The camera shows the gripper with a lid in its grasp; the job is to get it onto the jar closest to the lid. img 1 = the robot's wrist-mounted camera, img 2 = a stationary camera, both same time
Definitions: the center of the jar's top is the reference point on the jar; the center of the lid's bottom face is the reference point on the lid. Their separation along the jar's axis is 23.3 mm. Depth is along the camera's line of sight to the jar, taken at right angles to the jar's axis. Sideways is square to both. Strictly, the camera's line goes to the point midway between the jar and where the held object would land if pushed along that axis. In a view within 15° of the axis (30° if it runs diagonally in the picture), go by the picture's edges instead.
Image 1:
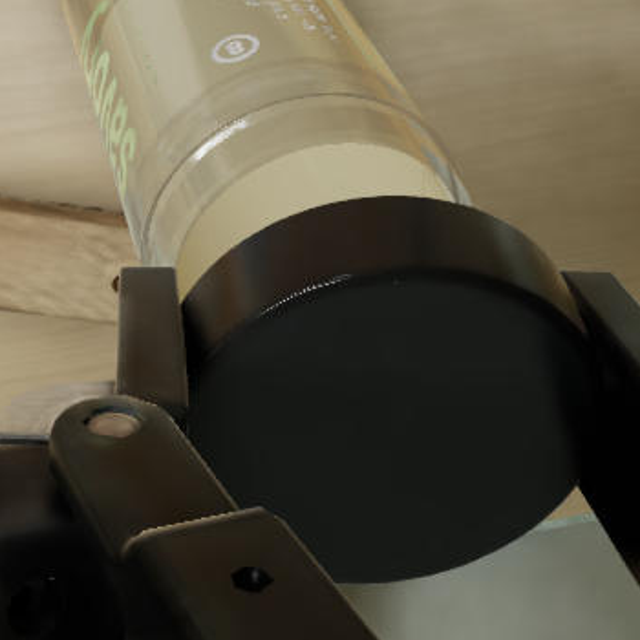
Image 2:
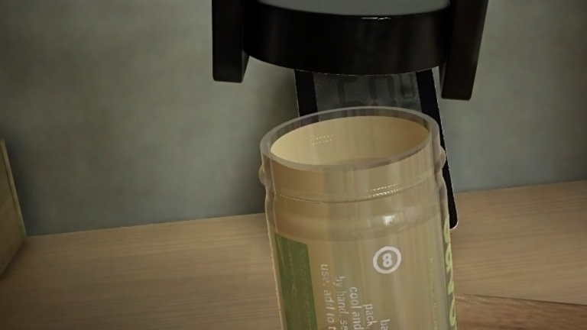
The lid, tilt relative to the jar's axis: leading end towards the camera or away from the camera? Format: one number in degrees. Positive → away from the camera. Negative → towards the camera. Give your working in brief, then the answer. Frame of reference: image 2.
If it were straight, the lid would be seen about 76° from end-on
It's seen about 77° from end-on
Its tail end leans 77 - 76 = 1° away from the camera, so its leading end points towards the camera
So: -1
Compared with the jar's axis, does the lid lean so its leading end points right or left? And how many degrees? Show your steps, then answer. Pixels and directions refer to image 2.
Leading end at (345, 48)
10 mm back along its center line: (347, 7)
If it were straight, that would be at (341, 7)
The difference has a component of 6.4 px right
At about 4.23 px/mm, that's 6.4 / 4.23 = 1.5 mm
Its tail end leans asin(1.5 / 10) = 9° that way, so its leading end points left
So: 9 deg left
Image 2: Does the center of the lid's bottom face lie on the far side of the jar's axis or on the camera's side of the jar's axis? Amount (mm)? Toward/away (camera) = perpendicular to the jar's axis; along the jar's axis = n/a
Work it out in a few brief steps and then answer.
Image 2: leading end at (345, 48), jar at (348, 134)
Image 1: leading end at (368, 364), jar at (320, 271)
Let g be the gap along the axis, d the offset away from image 2's camera, and s the offset to the right in image 2
s ≈ 1.3 mm
In image 2 it looks 20.8 mm out along the axis: 0.94 g + 0.33 d = 20.8
In image 1 it looks 12.5 mm out along the axis: 0.66 g + 0.69 d - 0.29 s = 12.5
Solving: g = 23.5 mm, d = -3.8 mm
So: 3.8 mm to the camera's side
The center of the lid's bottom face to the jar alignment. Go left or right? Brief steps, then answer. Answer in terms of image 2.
Leading end at (345, 48), jar at (348, 134)
Gap along the axis ≈ 23.3 mm
Pushed straight on, it lands at (354, 139)
Its miss has a component of 5.1 px right
Scale that way ≈ 3.99 px/mm
Offset = 5.1 / 3.99 = 1.3 mm
So: Left
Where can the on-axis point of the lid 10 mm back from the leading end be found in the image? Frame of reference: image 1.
(383, 423)
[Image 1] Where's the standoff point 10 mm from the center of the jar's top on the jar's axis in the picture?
(343, 317)
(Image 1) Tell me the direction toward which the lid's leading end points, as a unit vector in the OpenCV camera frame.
[-0.05, -0.54, 0.84]
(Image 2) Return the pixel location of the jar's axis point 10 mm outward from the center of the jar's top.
(344, 97)
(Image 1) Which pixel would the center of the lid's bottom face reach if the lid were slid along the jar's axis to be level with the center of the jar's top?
(312, 251)
